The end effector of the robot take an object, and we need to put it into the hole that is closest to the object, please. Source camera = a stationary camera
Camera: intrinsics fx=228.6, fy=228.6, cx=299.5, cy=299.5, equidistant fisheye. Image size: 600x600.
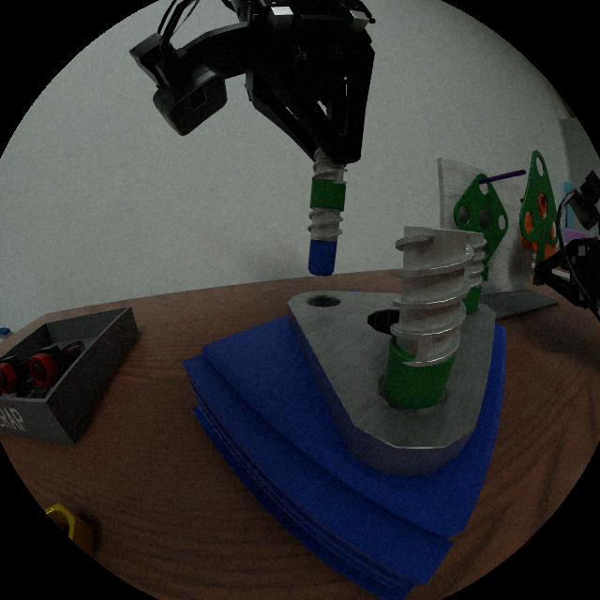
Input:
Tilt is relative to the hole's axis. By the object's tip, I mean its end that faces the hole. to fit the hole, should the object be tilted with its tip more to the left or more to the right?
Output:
right
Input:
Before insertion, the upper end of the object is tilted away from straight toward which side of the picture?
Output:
Right
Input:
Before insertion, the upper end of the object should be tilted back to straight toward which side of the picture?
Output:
Left
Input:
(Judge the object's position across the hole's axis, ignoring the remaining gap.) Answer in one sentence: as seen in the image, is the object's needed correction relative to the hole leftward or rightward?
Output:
Its needed correction is rightward.
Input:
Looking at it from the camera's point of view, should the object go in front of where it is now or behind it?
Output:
behind
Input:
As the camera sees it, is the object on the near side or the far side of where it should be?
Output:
the near side
